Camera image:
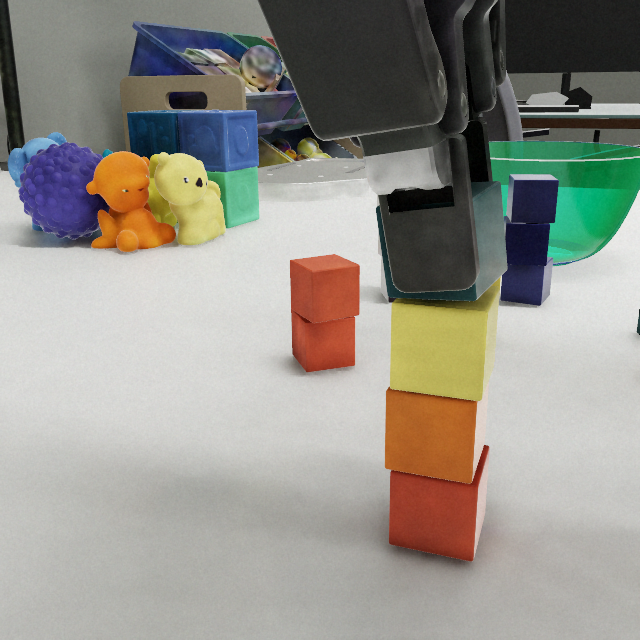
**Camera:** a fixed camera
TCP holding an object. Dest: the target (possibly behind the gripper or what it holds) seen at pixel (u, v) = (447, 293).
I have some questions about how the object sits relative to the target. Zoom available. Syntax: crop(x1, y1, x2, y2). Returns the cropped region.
crop(330, 150, 530, 350)
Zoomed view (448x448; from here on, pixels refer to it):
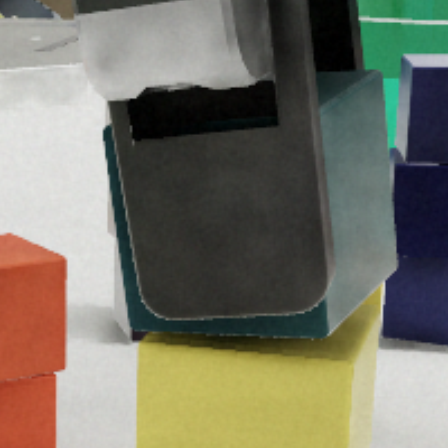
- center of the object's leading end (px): (265, 301)
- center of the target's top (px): (263, 322)
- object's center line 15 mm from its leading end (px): (252, 183)
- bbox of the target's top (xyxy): [134, 287, 382, 363]
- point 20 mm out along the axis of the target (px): (270, 162)
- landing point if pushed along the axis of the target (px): (264, 322)
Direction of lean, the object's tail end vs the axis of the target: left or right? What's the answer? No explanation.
left
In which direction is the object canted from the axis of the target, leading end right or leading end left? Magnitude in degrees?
right, 8.2°
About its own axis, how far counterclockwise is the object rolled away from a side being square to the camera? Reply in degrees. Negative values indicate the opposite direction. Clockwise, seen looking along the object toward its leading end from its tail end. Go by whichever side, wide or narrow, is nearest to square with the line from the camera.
-24.5
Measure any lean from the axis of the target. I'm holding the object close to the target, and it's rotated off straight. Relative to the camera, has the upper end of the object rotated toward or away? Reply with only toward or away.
toward
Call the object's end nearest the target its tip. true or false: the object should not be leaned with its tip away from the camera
true
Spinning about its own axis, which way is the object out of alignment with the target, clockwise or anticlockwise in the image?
It's out clockwise.
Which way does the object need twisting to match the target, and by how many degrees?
Counterclockwise, 11.9°
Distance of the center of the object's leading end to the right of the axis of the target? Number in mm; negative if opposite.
0
